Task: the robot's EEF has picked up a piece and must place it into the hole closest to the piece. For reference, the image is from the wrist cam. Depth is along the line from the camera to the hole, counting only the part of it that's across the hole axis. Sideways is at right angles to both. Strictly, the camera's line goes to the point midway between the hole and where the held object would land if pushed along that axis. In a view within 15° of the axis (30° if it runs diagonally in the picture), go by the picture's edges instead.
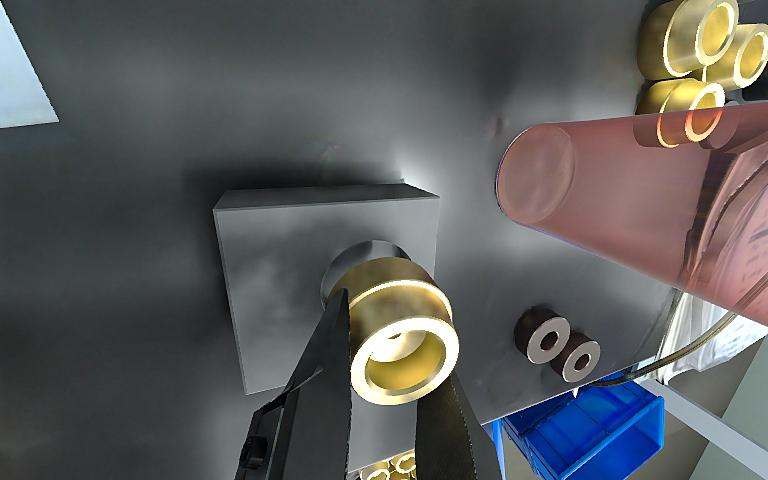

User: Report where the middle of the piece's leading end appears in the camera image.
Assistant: (382, 306)

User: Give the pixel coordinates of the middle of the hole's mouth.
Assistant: (370, 287)

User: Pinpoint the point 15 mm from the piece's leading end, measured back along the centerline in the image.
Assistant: (394, 335)

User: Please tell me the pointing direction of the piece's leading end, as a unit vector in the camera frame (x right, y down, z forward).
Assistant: [-0.26, -0.41, 0.88]

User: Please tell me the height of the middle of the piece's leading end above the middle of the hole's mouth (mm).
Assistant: 19.2

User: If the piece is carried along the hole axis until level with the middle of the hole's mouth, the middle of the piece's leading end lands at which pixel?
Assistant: (366, 282)

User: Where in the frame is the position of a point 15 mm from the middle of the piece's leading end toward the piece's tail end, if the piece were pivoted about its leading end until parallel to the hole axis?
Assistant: (398, 330)

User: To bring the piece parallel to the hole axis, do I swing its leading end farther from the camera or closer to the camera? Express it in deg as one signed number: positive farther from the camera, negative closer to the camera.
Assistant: 2.2

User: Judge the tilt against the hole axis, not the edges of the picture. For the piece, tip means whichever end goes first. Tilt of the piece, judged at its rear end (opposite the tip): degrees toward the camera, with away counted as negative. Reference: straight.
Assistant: -2.2°

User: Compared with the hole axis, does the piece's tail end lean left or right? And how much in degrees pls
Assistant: 6.4° left

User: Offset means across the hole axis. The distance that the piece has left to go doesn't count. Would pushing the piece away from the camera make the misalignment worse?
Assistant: No

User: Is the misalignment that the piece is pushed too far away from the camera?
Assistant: No

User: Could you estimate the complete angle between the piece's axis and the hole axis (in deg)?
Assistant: 6.8
